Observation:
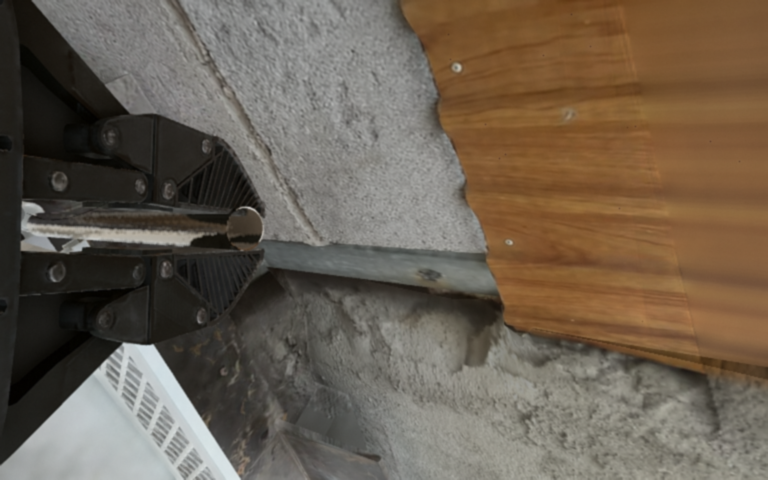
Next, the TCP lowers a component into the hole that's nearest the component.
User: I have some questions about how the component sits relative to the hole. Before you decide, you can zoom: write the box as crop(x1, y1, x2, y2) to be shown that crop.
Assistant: crop(0, 160, 130, 290)
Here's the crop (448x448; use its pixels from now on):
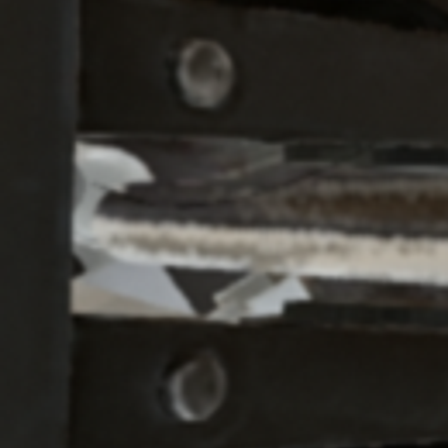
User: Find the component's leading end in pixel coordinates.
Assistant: (140, 222)
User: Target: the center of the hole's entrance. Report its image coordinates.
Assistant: (102, 197)
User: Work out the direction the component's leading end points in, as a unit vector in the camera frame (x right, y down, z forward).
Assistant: [-0.76, -0.03, 0.65]
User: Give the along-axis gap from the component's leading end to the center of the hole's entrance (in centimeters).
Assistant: 2.94
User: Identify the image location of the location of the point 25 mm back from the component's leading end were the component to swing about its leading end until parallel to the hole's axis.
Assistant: (205, 235)
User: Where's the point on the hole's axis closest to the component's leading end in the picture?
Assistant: (172, 210)
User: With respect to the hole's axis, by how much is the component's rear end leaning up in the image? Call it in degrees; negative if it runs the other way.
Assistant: +3
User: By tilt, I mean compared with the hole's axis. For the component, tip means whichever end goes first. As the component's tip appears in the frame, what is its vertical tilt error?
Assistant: Tip tilted down
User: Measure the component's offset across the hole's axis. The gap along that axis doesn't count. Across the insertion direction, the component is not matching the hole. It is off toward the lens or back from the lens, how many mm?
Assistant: Toward the lens, 4.8 mm.
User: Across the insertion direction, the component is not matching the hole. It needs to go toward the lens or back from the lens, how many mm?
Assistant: Back from the lens, 4.8 mm.
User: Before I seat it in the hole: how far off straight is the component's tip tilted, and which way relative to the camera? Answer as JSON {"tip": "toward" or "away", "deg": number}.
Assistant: {"tip": "away", "deg": 9}
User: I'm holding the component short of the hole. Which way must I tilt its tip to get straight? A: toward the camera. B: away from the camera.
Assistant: A
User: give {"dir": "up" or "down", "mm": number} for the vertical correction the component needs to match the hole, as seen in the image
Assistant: {"dir": "up", "mm": 3.4}
